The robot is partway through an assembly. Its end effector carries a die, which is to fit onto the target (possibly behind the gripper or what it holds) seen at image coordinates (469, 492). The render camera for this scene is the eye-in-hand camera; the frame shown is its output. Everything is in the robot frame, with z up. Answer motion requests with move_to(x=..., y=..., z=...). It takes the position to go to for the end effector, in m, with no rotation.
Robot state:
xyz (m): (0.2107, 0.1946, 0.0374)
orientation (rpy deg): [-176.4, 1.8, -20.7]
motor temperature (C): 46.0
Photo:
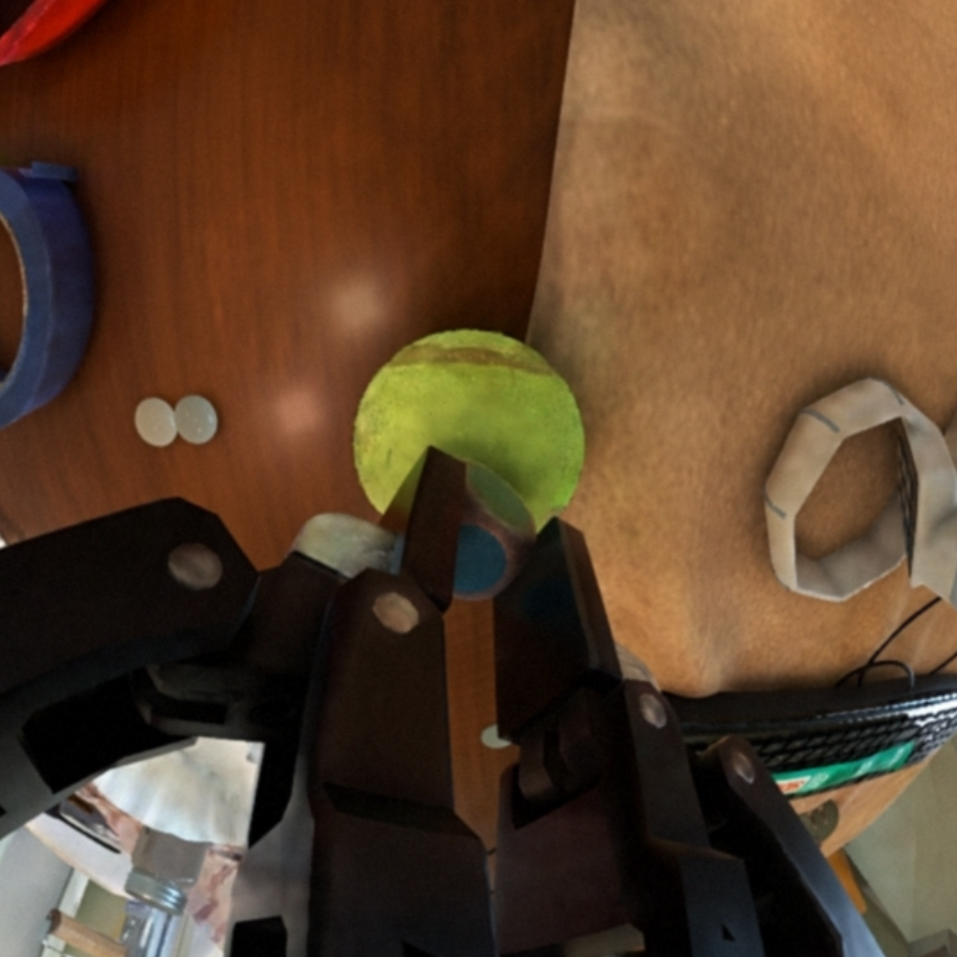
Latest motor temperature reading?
46.0 C
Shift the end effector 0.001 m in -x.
move_to(x=0.2097, y=0.1946, z=0.0374)
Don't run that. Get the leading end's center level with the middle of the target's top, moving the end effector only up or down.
move_to(x=0.2107, y=0.1946, z=0.0322)
